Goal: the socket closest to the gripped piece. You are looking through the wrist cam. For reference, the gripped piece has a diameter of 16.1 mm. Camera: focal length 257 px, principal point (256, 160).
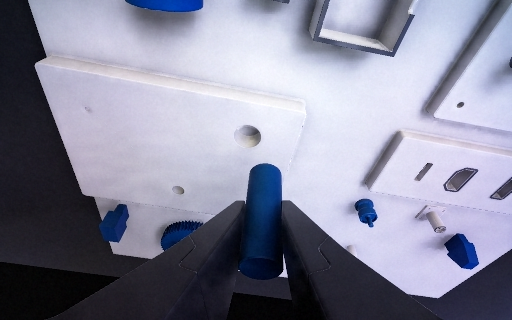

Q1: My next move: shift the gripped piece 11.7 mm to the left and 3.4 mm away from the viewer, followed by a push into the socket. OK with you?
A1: Yes. It's already straight, so go ahead.
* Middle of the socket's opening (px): (247, 137)
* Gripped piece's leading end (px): (265, 174)
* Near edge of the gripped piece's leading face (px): (267, 162)
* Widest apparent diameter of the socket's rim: 27 px
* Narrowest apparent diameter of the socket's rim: 22 px
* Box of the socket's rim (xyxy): [233, 125, 260, 147]
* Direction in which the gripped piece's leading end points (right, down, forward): [0.06, -0.63, 0.77]
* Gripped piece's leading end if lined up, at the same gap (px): (241, 177)
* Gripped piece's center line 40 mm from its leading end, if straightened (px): (263, 246)
